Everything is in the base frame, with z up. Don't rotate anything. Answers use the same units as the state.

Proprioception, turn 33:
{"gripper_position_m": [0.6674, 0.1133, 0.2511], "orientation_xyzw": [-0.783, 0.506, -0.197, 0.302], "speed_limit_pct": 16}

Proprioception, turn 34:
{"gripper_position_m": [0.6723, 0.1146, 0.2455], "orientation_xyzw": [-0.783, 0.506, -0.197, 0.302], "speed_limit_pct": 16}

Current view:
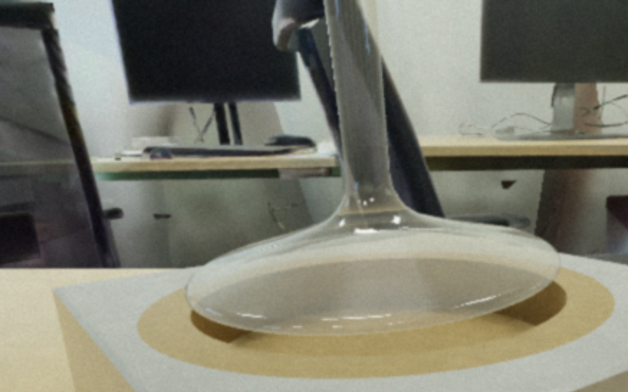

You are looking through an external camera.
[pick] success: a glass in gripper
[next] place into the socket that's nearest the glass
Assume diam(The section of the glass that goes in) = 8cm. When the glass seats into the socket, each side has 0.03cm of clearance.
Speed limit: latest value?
16%
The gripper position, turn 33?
[0.6674, 0.1133, 0.2511]
